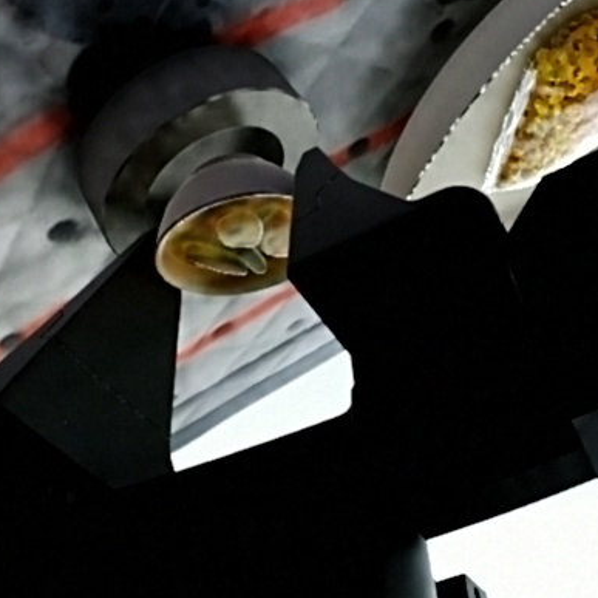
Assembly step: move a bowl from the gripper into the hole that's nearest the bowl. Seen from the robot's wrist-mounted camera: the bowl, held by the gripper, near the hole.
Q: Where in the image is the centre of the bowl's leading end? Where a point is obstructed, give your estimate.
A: (230, 181)

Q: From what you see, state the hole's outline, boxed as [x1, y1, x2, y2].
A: [144, 126, 284, 242]

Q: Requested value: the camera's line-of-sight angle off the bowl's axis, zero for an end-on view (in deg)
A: 53

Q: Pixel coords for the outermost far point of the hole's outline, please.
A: (240, 220)

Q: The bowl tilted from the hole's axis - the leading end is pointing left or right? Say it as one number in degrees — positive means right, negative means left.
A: 18

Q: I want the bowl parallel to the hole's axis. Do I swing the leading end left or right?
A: Left

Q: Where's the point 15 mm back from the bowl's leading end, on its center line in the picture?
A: (241, 231)

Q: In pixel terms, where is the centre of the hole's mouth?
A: (216, 187)

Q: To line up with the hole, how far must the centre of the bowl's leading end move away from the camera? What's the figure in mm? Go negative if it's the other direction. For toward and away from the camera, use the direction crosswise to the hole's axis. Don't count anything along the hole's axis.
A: 5.1

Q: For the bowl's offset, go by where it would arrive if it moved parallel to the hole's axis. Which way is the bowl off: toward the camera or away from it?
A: Toward the camera, 5.1 mm.

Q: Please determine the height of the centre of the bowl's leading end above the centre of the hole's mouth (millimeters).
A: 4.6

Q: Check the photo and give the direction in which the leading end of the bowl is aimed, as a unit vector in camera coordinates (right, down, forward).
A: [-0.22, -0.79, 0.58]

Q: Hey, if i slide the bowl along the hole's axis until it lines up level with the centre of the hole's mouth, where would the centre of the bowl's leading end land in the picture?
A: (221, 169)

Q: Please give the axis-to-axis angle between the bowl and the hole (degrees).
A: 18
